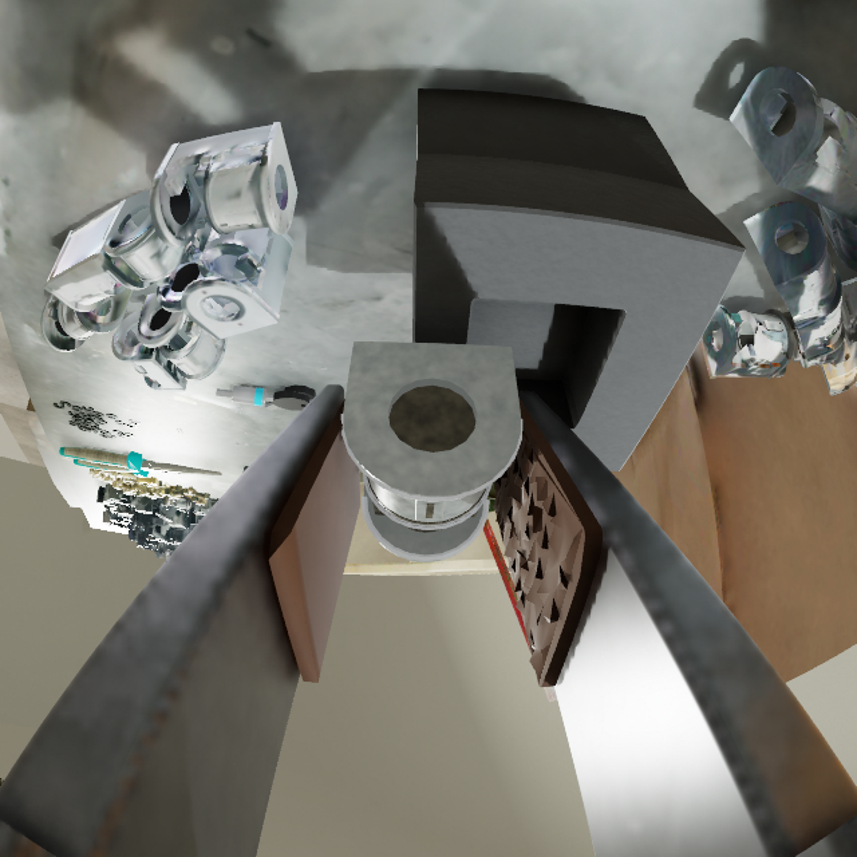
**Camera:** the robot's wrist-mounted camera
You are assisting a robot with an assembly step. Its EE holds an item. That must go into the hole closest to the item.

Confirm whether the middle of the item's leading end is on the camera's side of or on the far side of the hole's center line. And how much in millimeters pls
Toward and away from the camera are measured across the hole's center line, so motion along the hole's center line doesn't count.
Camera's side, 4.4 mm

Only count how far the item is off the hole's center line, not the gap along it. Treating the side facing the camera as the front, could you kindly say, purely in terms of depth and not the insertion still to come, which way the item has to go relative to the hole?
Toward the back

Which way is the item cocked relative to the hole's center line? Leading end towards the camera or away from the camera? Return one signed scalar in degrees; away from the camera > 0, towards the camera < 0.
-5

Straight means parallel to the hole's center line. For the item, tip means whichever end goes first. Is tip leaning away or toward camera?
toward

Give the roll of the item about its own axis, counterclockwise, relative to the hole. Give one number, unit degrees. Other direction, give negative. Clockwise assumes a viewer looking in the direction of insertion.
-1

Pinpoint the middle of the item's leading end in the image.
(429, 403)

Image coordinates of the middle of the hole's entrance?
(534, 373)

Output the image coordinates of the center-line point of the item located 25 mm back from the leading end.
(427, 515)

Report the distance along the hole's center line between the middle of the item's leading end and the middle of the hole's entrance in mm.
9.5 mm

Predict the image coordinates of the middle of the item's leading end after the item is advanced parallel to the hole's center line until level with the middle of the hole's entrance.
(429, 371)

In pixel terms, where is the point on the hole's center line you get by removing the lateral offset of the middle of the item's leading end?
(540, 405)
